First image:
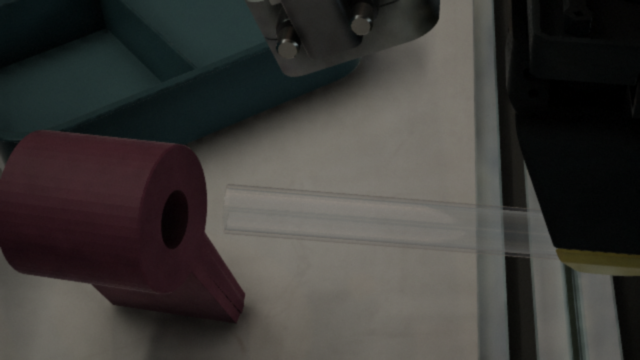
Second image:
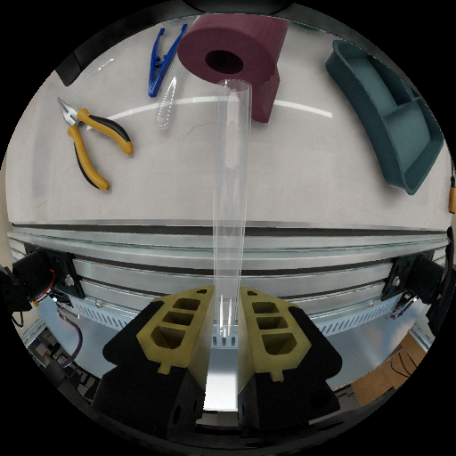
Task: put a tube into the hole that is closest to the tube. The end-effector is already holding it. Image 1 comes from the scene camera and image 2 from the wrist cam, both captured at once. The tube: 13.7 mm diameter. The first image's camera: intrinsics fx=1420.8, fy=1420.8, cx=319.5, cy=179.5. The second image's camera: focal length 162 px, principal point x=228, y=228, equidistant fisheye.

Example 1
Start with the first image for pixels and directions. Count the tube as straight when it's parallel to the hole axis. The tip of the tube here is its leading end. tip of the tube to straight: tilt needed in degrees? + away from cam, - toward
+17°
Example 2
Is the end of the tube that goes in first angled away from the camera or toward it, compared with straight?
toward
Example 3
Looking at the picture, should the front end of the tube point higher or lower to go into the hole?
higher
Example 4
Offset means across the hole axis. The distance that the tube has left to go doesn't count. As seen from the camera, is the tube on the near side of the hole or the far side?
far
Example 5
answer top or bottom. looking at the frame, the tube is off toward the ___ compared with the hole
top
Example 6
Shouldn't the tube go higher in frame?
No
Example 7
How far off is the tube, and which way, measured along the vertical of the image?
5 mm toward the top
